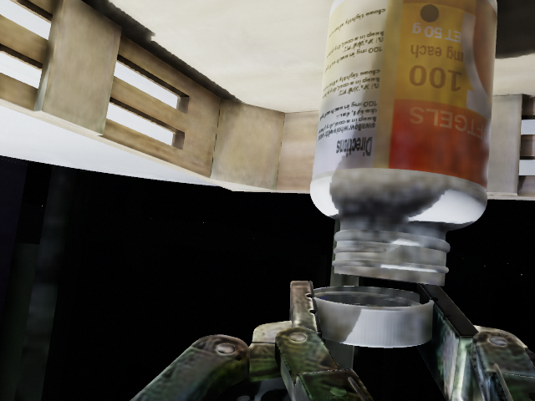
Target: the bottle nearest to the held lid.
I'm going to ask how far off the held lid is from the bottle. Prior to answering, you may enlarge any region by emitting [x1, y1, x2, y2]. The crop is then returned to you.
[230, 110, 510, 390]
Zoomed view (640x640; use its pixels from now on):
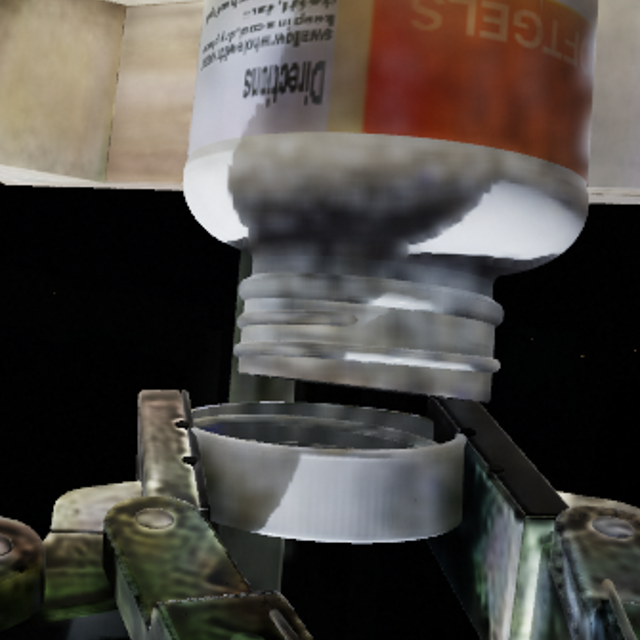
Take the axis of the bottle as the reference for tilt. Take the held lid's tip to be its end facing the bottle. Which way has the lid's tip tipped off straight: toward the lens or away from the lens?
Toward the lens, by 7.9°.
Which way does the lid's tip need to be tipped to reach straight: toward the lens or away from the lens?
Away from the lens, by 7.9°.
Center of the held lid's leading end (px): [317, 423]
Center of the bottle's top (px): [360, 387]
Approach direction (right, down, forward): [0.12, -0.98, 0.14]
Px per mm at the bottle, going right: 7.3
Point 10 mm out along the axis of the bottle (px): [354, 458]
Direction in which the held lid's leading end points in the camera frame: [0.02, -1.00, 0.03]
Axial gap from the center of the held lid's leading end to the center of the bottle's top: 5.8 mm
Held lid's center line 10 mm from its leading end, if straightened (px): [311, 495]
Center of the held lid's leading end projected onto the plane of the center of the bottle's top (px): [321, 382]
